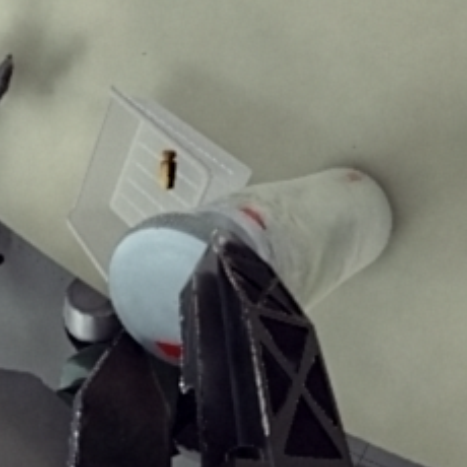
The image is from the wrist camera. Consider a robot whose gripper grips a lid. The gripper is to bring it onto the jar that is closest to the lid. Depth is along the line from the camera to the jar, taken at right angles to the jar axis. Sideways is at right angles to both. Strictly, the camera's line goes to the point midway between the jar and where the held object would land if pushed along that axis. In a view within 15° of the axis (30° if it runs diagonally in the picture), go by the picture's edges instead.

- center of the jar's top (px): (208, 277)
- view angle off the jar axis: 41°
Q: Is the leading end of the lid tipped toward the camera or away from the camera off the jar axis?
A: away
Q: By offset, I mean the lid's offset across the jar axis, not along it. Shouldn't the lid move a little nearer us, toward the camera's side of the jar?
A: Yes
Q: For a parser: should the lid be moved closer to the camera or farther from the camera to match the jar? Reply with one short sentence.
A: It should be moved closer to the camera.
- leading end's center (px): (190, 288)
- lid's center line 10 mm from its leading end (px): (173, 304)
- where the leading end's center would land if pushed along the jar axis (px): (205, 282)
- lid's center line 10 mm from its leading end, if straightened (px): (167, 297)
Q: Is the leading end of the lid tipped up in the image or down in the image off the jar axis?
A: up
